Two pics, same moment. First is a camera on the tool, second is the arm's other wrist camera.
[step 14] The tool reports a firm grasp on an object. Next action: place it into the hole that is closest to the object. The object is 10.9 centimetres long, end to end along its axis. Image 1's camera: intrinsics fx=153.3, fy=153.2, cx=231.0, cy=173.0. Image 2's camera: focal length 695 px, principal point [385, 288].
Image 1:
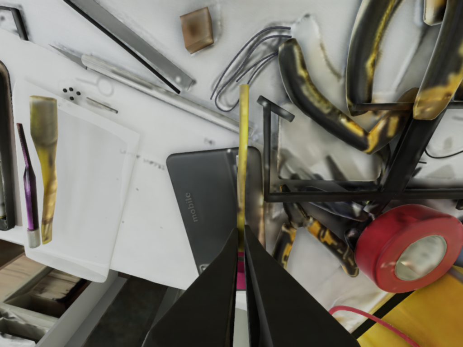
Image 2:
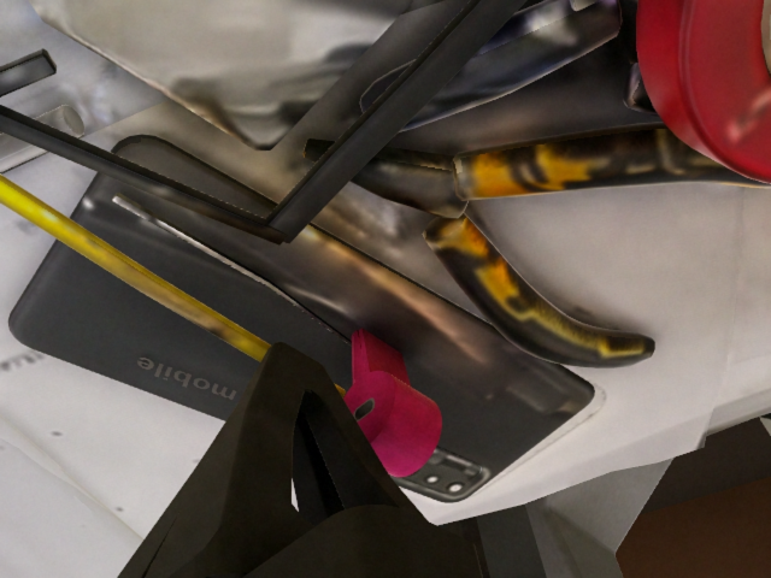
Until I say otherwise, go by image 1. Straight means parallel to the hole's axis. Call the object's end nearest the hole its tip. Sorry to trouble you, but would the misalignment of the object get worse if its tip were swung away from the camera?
No
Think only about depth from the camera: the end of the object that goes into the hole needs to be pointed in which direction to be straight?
Away from the camera
